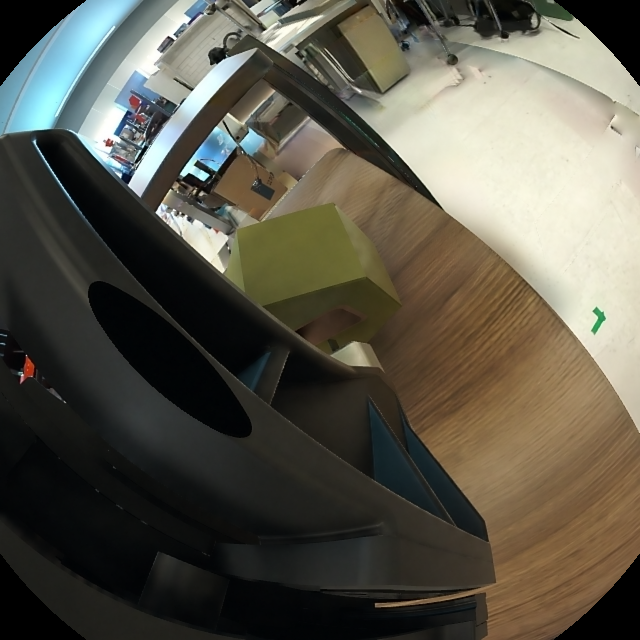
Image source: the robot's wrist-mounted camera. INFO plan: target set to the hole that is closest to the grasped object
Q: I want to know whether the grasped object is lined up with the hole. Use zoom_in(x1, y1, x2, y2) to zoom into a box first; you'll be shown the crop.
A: zoom_in(220, 270, 380, 430)
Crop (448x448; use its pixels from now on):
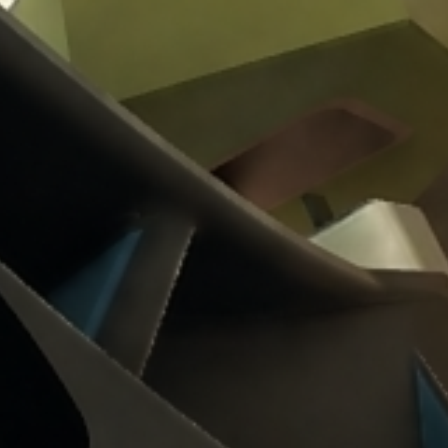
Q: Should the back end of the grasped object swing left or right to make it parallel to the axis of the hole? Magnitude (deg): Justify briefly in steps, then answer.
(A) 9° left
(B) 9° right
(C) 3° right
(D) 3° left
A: Leading end at x=283, y=215
10 mm back along its center line: x=308, y=267
If it were straight, that would be at x=300, y=271
The difference has a component of 9.1 px right
At about 6.17 px/mm, that's 9.1 / 6.17 = 1.5 mm
Its back end leans asin(1.5 / 10) = 9° that way, so its leading end points left
=> A
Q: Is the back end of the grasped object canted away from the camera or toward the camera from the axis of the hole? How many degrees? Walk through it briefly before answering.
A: If it were straight, the grasped object would be seen about 72° from end-on
It's seen about 71° from end-on
Its back end leans 72 - 71 = 1° toward the camera, so its leading end points away from the camera
=> Toward, 1°
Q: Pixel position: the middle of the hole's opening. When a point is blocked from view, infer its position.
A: x=273, y=173
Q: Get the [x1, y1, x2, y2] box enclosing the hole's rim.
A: [141, 103, 404, 225]
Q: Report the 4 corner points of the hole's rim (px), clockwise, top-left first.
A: x=141, y=209, x=331, y=103, x=404, y=137, x=230, y=225
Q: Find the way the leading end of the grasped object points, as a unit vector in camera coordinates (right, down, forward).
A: [-0.40, -0.82, 0.41]
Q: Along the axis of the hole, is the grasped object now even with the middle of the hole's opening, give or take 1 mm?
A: No
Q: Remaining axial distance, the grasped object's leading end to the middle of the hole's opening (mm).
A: 7.7 mm
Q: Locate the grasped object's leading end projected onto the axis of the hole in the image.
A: x=286, y=214
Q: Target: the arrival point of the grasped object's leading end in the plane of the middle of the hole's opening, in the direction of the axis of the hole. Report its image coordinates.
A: x=271, y=173
